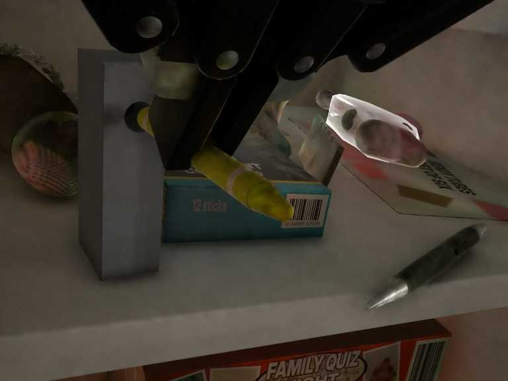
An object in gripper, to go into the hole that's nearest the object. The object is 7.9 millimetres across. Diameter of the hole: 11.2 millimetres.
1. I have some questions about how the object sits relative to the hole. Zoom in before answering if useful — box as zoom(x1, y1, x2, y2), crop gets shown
zoom(100, 80, 200, 180)
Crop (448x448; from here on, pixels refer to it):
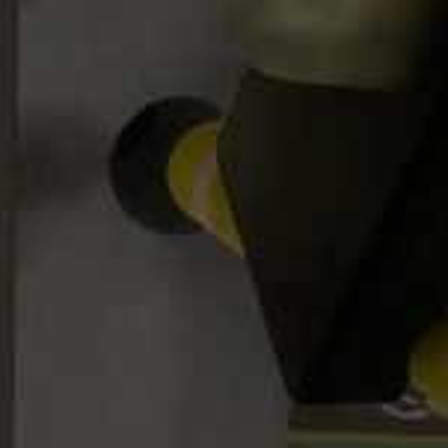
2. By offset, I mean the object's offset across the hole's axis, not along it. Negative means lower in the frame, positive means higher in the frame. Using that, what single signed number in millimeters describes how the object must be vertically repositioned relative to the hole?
-2 mm
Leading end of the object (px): (209, 165)
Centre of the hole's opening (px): (179, 166)
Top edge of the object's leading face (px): (205, 117)
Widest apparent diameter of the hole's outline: 143 px
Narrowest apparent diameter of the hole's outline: 134 px
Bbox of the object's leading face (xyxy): [161, 117, 256, 213]
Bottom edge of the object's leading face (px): (213, 212)
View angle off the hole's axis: 24°
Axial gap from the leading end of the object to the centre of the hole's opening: 7 mm
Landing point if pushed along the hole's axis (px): (179, 144)
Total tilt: 0°
